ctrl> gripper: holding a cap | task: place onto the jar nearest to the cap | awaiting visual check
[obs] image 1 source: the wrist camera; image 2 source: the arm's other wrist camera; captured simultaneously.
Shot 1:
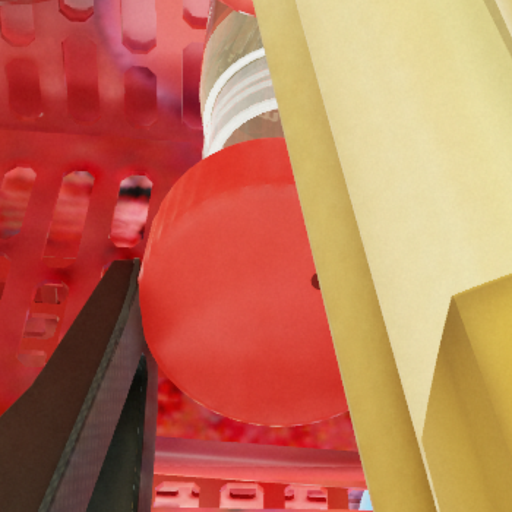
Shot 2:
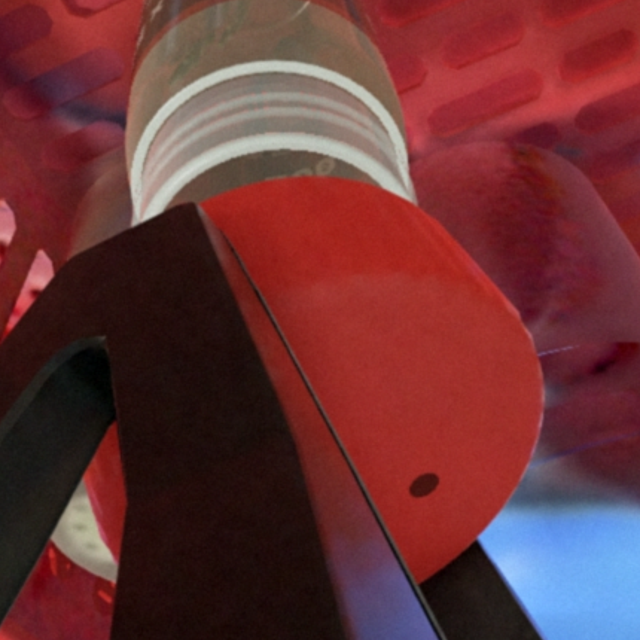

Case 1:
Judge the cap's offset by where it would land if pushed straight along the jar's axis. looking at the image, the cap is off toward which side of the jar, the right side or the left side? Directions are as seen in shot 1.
the left side

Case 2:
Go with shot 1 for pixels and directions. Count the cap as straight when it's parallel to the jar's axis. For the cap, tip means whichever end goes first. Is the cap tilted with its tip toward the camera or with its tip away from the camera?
It's tilted 16° with its tip away from the camera.
